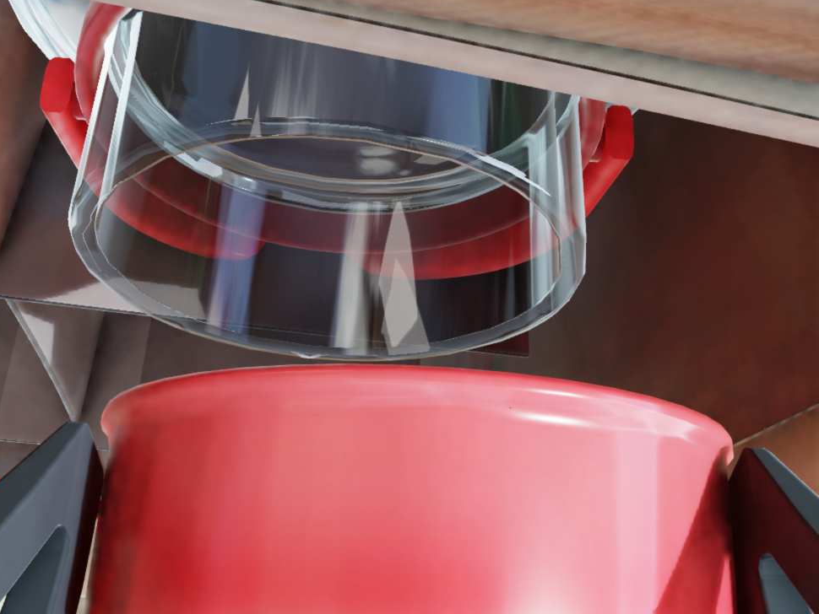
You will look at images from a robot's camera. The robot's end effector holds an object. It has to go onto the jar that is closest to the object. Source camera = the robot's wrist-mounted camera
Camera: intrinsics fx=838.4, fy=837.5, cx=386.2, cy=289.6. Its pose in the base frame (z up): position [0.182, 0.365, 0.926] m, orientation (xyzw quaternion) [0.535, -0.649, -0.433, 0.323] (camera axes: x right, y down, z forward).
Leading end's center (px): (412, 443)
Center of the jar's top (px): (330, 276)
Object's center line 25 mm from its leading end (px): (406, 587)
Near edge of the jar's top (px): (322, 128)
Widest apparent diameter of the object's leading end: 629 px
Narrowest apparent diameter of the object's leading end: 119 px
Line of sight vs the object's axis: 80 deg
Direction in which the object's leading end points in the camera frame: [0.05, -0.94, 0.35]
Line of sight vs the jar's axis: 65 deg
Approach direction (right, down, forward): [0.04, -0.91, 0.42]
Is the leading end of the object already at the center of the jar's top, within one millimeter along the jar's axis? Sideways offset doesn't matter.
No
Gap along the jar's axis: 32 mm
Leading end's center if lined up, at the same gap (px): (318, 434)
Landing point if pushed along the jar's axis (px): (417, 288)
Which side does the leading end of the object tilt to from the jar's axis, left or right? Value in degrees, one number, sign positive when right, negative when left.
0
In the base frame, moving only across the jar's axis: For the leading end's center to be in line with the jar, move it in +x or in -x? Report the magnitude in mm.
+x, 8 mm
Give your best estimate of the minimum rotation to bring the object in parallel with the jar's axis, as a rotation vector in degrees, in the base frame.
[1, 4, 0]
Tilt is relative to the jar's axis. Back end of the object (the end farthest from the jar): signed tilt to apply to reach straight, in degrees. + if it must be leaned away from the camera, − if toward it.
-4°
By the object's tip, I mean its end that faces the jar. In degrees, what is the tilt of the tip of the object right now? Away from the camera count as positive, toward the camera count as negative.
-4°
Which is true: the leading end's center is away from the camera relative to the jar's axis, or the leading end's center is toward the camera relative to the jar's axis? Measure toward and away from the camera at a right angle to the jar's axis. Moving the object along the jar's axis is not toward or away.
Away
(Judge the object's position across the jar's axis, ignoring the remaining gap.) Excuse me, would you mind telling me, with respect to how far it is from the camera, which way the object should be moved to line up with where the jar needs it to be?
Nearer the camera
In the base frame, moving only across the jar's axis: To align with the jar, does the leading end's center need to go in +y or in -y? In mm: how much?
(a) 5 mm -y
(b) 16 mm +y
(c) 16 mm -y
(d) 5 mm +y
b
